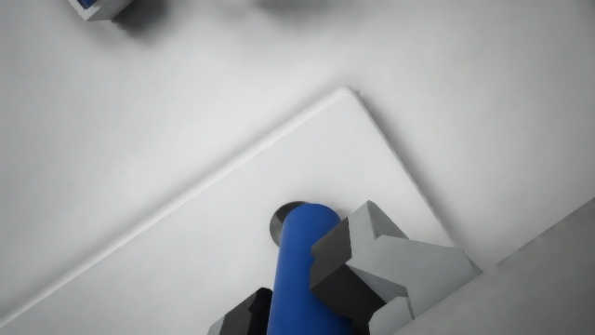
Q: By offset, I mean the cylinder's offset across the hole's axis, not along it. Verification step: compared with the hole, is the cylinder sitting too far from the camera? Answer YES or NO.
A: NO
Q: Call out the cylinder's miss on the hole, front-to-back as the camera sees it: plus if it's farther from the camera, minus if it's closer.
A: -3.5 mm
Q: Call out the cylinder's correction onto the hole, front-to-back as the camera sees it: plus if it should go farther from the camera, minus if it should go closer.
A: +3.5 mm
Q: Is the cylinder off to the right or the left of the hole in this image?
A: The right
